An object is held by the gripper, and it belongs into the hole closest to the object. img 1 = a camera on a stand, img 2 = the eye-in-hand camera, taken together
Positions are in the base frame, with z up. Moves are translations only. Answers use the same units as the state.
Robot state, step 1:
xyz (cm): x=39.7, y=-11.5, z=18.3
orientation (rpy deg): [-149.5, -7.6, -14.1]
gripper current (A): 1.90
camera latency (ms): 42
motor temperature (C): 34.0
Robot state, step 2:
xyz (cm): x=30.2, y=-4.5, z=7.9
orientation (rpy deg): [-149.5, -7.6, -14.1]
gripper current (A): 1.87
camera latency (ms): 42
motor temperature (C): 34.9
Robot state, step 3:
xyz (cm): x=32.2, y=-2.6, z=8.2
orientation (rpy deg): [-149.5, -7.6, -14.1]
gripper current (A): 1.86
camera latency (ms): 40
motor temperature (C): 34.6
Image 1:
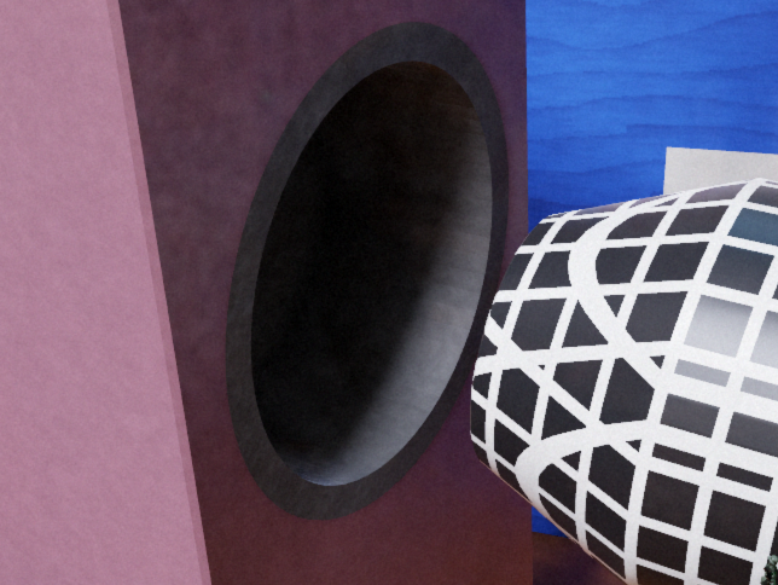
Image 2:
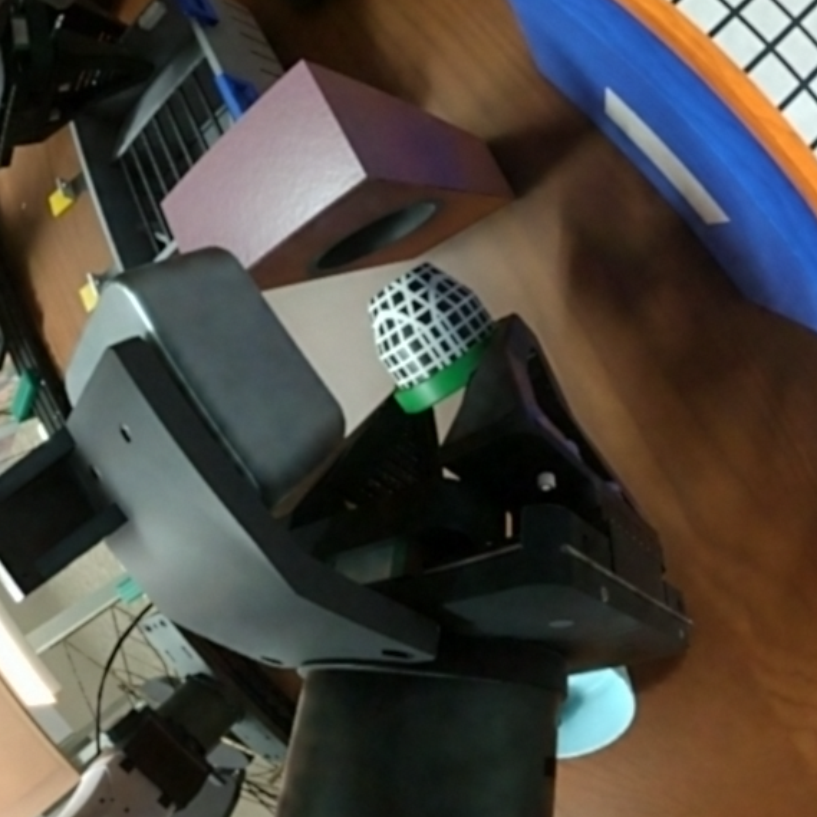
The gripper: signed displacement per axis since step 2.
x=2.0, y=1.9, z=0.3
